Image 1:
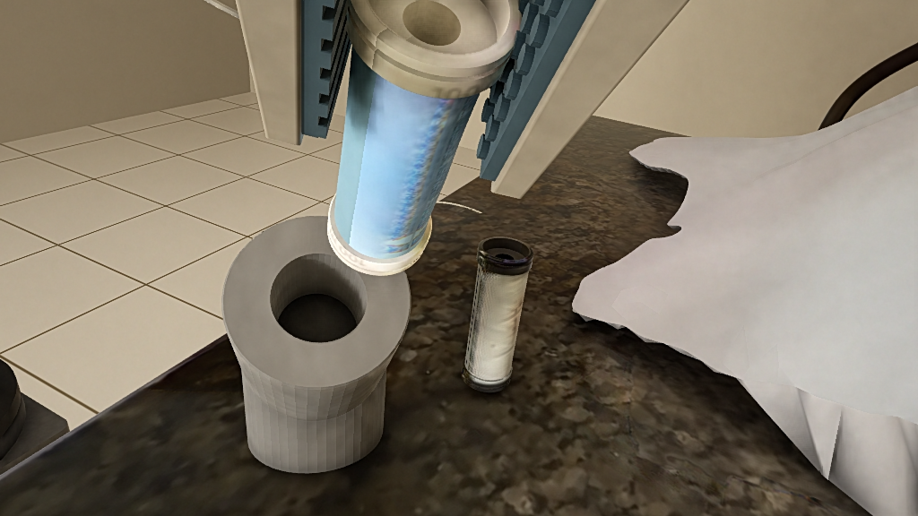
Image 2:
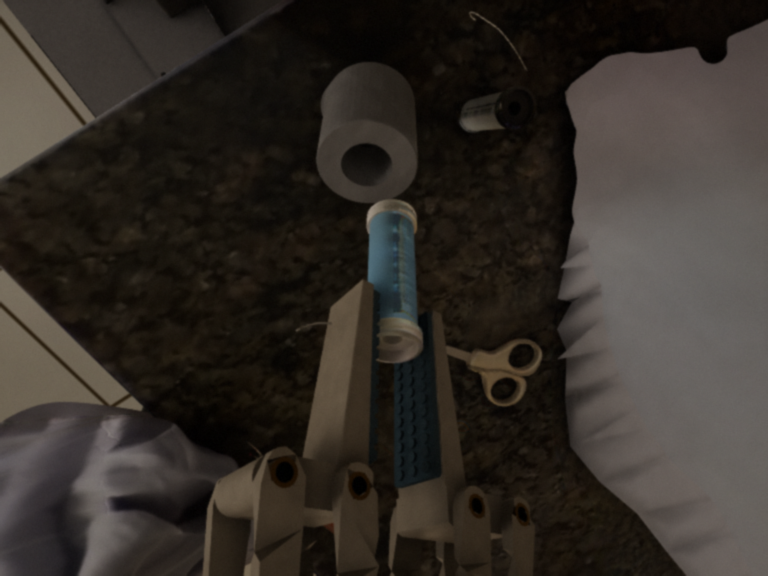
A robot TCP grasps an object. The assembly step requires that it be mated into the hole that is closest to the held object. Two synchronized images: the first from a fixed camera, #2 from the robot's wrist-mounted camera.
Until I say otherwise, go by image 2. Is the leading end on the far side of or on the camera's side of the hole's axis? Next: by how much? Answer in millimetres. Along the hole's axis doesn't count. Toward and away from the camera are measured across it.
1.2 mm to the far side

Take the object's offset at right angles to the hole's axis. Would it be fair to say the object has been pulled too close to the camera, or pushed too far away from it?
pushed

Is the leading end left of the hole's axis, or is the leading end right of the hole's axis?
right

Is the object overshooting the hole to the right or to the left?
right

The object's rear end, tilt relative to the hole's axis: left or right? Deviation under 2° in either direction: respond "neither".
neither

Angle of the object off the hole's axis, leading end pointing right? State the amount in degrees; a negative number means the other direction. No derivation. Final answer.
-0.2
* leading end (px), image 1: (378, 230)
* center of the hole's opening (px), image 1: (320, 296)
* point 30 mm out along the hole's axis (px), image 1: (323, 245)
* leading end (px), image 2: (392, 217)
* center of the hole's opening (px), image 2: (367, 165)
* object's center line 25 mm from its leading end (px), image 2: (392, 264)
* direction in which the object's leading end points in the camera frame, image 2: [0.01, -0.80, 0.60]
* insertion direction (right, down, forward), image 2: [0.01, -0.80, 0.60]
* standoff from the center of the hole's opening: 30.8 mm
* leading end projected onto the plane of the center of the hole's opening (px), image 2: (392, 168)
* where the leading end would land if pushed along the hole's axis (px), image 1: (364, 284)
